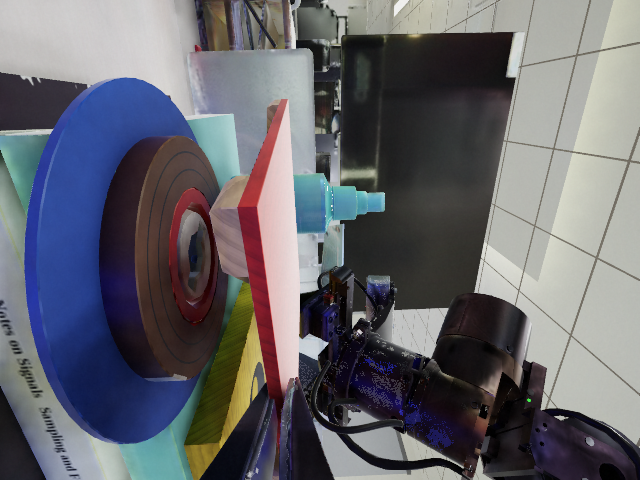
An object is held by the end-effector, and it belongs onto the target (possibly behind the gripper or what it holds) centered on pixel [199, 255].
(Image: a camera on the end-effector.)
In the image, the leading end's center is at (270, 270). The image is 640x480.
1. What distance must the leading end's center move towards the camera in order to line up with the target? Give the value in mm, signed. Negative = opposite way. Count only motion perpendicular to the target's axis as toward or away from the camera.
18.7
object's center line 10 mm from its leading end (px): (291, 270)
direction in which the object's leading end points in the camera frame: [-1.00, 0.03, -0.02]
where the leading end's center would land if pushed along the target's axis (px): (213, 272)
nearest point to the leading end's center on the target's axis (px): (263, 253)
